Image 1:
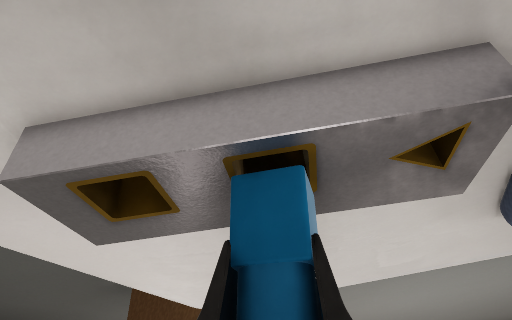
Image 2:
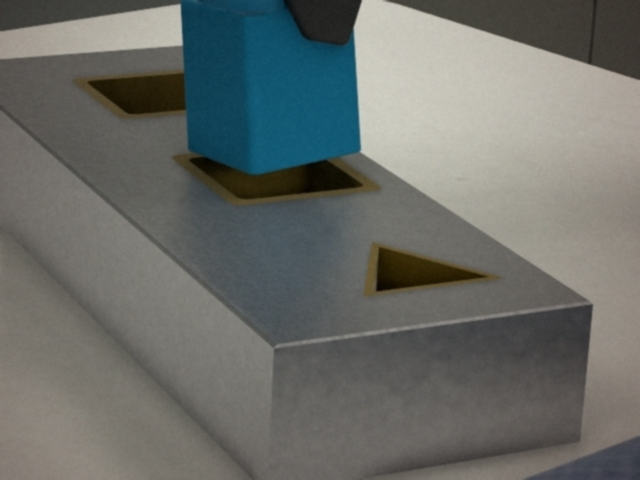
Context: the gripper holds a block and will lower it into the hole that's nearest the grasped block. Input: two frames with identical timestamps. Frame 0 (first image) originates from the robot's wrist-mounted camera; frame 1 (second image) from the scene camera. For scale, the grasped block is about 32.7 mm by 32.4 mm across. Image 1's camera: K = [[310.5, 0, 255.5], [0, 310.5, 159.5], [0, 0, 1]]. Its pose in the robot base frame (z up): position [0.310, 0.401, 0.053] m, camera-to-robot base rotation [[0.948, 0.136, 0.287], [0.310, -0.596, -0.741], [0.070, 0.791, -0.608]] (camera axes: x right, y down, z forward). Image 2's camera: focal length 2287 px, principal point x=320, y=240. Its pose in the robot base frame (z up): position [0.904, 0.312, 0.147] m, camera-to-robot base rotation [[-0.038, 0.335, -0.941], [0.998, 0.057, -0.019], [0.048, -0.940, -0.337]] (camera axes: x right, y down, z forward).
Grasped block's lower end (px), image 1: x=274, y=187
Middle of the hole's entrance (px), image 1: x=273, y=176
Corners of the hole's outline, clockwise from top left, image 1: x=230, y=161, x=308, y=148, x=310, y=189, x=245, y=199
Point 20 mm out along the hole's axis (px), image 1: x=278, y=214
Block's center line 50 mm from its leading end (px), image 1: x=280, y=303
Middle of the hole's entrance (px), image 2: x=275, y=172
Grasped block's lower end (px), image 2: x=274, y=150
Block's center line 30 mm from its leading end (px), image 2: x=267, y=32
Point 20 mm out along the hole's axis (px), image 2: x=278, y=95
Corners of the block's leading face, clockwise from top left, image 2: x=184, y=149, x=293, y=126, x=364, y=151, x=252, y=176
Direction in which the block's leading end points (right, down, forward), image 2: [0.05, 0.95, 0.30]
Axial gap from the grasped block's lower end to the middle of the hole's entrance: 6 mm
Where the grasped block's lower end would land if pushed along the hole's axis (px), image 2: x=273, y=172
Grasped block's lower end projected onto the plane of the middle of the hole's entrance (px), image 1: x=273, y=177
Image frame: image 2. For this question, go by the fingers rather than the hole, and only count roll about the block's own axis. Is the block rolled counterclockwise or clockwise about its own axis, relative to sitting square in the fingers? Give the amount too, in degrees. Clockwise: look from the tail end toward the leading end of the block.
Counterclockwise, 6°
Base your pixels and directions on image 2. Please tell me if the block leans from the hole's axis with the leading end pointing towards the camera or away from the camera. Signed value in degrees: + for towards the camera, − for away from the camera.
2
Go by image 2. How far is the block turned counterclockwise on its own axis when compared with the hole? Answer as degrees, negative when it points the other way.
7
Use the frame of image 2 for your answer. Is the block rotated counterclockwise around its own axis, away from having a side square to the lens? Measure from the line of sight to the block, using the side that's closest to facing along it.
Yes
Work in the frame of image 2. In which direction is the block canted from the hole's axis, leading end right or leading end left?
Right
